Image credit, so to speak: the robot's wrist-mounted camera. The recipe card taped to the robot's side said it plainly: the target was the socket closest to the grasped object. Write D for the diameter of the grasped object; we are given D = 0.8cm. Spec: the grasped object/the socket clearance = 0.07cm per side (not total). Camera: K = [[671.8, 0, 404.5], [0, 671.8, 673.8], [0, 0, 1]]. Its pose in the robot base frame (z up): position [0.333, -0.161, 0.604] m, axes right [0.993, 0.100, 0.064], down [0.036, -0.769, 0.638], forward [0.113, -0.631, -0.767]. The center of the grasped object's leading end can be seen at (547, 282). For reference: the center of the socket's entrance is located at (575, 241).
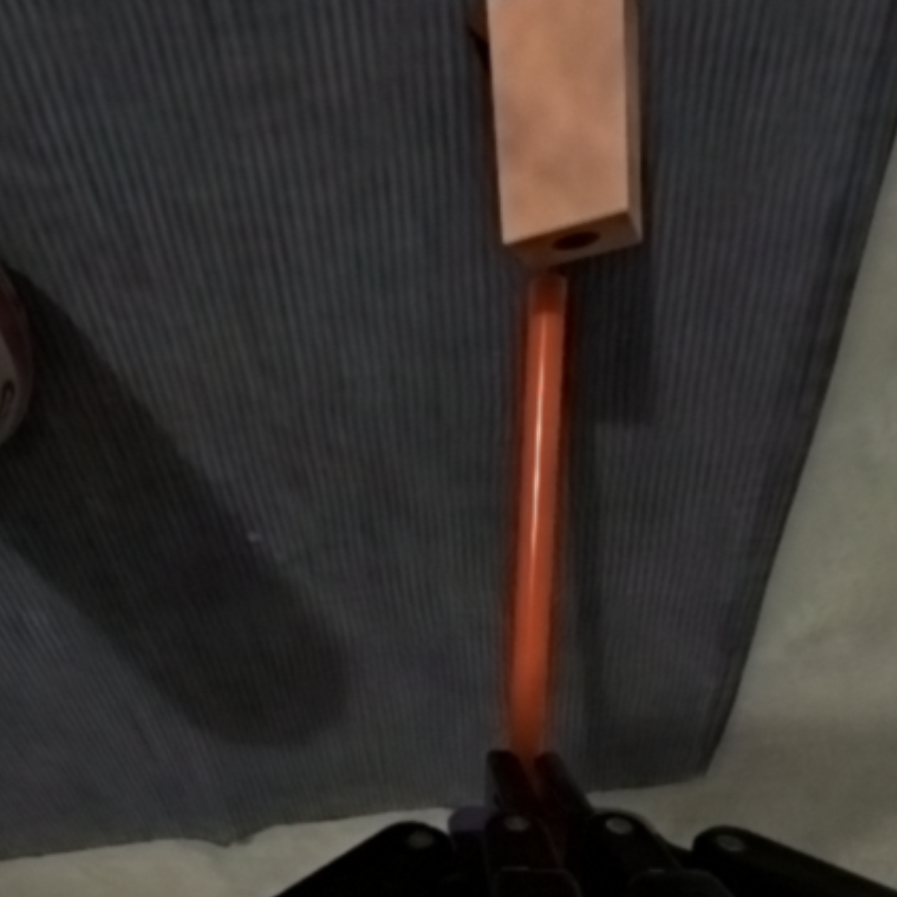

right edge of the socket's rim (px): (600, 236)
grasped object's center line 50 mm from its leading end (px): (537, 506)
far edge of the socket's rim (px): (575, 248)
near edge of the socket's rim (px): (575, 233)
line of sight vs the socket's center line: 74 degrees
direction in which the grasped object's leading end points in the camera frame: [0.03, -0.99, -0.12]
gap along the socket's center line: 1 mm
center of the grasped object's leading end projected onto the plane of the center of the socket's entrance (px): (547, 275)
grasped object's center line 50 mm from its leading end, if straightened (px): (559, 507)
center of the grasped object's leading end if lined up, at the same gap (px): (575, 249)
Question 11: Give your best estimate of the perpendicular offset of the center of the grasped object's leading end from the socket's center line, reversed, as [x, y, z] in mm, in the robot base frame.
[-1.0, 8.9, 19.3]
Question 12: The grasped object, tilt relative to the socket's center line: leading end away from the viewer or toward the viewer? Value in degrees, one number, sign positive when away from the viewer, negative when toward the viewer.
10
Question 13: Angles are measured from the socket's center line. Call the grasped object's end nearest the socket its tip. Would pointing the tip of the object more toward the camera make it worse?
No
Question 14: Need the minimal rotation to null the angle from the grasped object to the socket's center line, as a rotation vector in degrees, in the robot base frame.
[8, 5, 7]
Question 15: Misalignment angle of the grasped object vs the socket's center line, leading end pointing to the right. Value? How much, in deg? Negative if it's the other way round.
6
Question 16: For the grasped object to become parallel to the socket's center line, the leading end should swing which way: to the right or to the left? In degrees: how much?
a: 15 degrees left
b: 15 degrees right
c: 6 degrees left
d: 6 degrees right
c
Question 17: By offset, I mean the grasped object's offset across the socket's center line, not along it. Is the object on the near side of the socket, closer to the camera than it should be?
No
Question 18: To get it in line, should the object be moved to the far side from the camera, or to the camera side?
To the camera side, 20 mm.
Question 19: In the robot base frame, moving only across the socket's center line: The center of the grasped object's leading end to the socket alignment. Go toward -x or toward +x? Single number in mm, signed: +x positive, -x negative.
-1
